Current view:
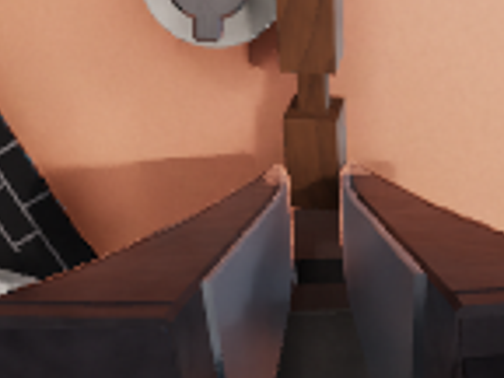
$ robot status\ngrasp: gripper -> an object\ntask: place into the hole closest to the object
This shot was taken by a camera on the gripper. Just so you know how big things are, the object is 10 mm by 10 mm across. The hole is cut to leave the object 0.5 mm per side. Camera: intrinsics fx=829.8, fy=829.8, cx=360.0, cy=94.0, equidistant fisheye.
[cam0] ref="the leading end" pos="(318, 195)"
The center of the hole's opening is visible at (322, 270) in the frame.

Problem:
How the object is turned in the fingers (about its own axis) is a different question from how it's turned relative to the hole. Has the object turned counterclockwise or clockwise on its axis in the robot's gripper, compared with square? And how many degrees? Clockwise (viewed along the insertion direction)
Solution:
Unclear from this view: probably between 37.0° clockwise and 5.0° clockwise. I'd look again from closer, or from another side.
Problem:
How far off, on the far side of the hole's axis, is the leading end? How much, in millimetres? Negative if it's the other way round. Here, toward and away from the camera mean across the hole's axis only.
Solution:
3.4
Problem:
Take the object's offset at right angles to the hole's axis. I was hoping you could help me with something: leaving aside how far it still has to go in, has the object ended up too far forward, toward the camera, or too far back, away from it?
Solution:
back
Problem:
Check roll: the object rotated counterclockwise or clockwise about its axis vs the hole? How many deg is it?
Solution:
Can't tell exactly from this view: probably between 14.0° clockwise and 18.0° counterclockwise. A closer look or another angle would help.
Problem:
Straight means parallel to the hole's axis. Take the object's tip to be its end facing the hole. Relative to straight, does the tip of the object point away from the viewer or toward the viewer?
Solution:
away
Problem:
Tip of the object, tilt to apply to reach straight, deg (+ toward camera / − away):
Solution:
12.6°
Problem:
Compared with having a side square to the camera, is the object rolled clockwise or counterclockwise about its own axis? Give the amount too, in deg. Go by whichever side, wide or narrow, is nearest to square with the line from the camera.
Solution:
Hard to tell from this view: probably between 17.0° clockwise and 15.0° counterclockwise. I'd look again from closer, or from another side.
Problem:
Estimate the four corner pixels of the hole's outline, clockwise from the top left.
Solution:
(295, 259), (348, 257), (350, 282), (293, 285)
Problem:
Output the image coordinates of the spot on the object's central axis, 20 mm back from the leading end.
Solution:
(314, 105)
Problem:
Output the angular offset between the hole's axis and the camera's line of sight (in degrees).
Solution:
62.5°
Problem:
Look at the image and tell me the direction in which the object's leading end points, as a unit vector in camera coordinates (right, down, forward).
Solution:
[0.01, 0.88, 0.47]
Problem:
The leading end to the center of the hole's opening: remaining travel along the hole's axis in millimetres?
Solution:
14.8 mm
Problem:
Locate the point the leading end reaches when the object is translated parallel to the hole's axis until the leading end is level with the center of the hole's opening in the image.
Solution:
(322, 263)
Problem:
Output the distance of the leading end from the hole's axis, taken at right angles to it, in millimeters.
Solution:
3.4 mm
